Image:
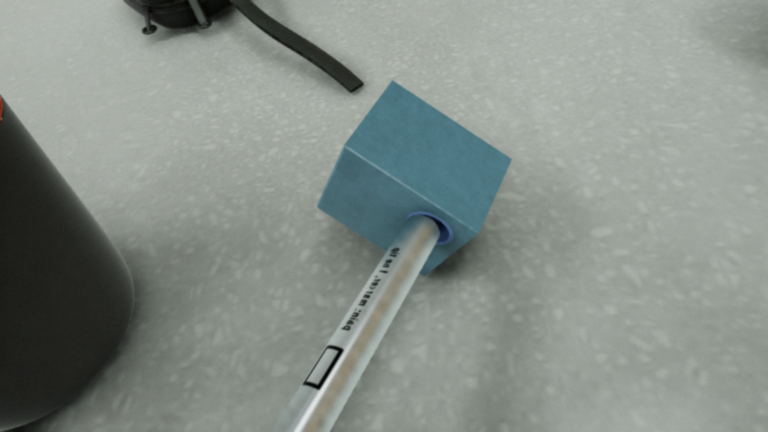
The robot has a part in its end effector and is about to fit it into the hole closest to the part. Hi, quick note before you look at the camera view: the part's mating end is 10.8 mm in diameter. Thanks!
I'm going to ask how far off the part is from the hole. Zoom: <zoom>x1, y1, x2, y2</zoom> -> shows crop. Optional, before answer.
<zoom>330, 160, 510, 340</zoom>
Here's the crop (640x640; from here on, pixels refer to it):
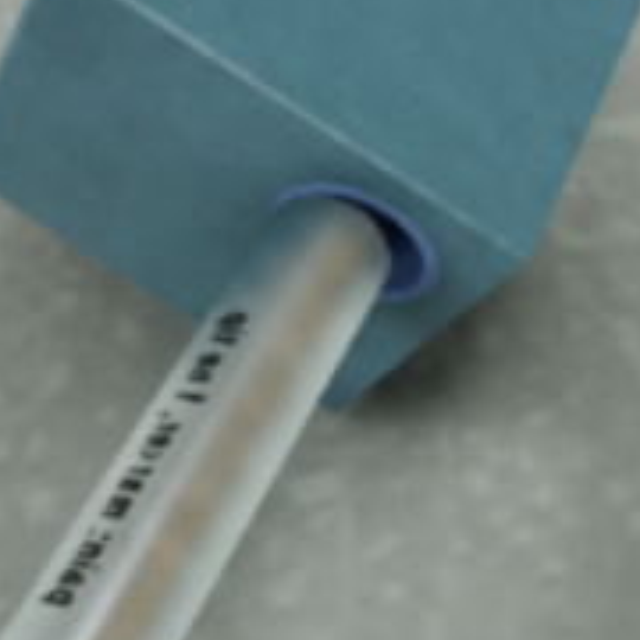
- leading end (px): (335, 236)
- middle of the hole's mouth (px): (354, 243)
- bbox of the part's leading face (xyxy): [277, 187, 395, 283]
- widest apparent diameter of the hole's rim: 148 px
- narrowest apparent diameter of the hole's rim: 81 px
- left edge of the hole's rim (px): (289, 209)
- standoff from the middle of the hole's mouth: 1.9 mm
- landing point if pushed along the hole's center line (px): (344, 219)

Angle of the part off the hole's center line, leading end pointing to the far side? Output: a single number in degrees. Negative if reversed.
7

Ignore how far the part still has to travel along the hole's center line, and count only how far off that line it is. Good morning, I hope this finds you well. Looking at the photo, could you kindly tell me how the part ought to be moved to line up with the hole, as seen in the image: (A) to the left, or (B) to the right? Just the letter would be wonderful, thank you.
B

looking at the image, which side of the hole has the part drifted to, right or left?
left

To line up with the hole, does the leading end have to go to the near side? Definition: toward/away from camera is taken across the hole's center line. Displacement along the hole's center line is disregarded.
no

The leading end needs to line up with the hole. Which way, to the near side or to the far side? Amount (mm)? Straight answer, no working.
2.7 mm to the far side
